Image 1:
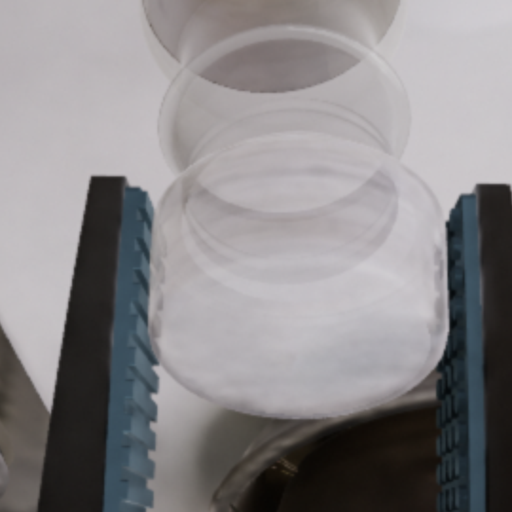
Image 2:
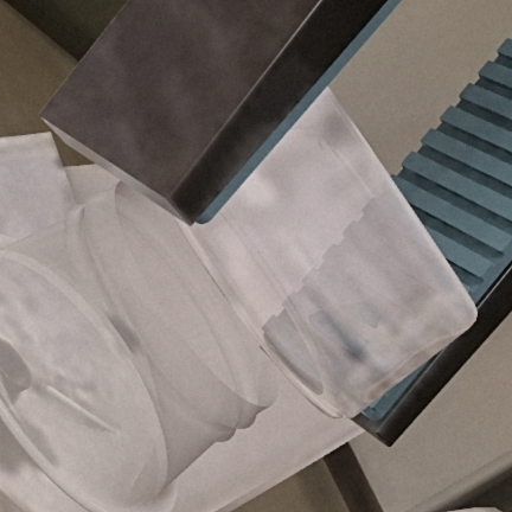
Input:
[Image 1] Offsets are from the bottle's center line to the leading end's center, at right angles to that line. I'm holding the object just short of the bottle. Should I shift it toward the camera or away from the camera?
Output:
I should shift it away from the camera.
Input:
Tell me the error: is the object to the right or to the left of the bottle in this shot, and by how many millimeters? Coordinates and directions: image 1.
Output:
To the right, 0.7 millimeters
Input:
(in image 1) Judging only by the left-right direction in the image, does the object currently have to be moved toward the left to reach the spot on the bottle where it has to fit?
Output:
Yes
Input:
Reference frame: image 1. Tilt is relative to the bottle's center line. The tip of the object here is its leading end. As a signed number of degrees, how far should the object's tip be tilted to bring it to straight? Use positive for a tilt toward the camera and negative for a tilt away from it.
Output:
-4°
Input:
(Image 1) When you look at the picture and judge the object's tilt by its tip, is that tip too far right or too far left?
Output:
The tip is too far right.
